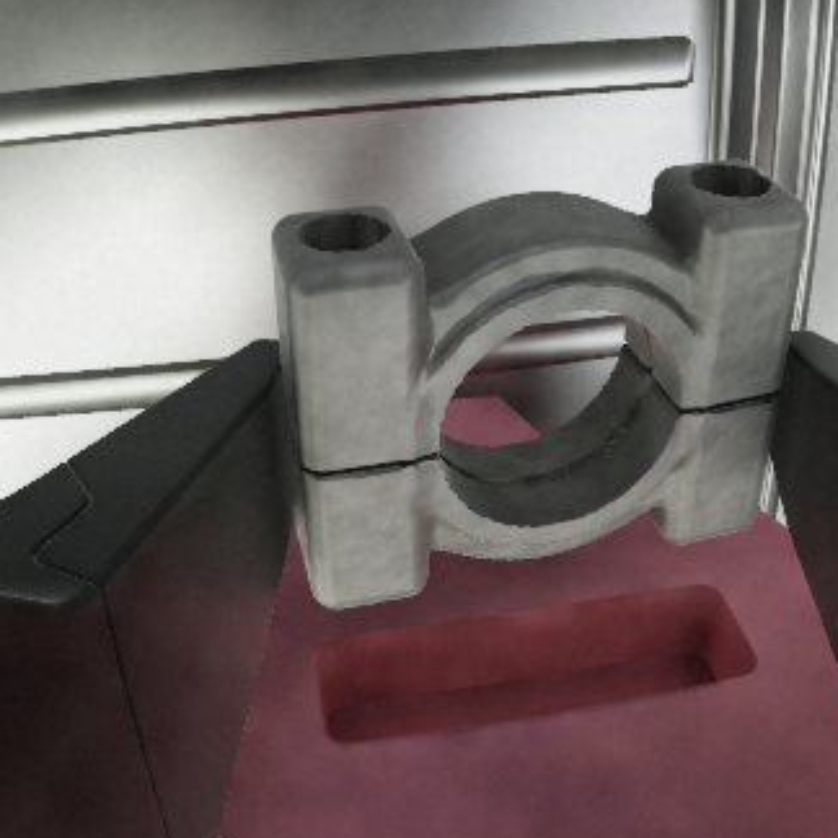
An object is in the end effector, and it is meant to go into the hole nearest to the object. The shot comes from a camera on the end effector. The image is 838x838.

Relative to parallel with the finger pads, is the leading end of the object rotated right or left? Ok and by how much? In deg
Left, 1°
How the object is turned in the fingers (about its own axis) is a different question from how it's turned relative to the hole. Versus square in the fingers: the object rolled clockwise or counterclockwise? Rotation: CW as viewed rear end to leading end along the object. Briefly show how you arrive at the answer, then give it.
Across its leading end, its midline runs from (312, 579) to (732, 497)
Square in the fingers, that would run from (309, 539) to (751, 532)
So it's rolled about 15° counterclockwise
So: Counterclockwise
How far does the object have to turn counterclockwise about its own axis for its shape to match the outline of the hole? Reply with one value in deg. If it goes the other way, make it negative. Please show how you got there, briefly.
Across its leading end, its midline runs from (312, 579) to (732, 497)
Matched to the hole, that would run from (309, 566) to (739, 508)
So it's rolled about 5° counterclockwise
So: -5
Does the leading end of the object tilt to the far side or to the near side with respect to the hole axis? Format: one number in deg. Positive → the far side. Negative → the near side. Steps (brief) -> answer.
Leading end at (534, 540)
30 mm back along its center line: (547, 293)
If it were straight, that would be at (544, 292)
The difference has a component of 0.6 px to the near side
At about 5.11 px/mm, that's 0.6 / 5.11 = 0.1 mm
Its rear end leans asin(0.1 / 30) = 0° that way
So: 0
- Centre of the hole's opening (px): (536, 660)
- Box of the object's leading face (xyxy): [301, 463, 760, 625]
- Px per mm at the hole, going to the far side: 6.1
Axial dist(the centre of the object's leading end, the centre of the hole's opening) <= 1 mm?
No
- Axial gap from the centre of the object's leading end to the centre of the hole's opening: 19.5 mm
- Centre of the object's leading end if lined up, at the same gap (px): (543, 537)
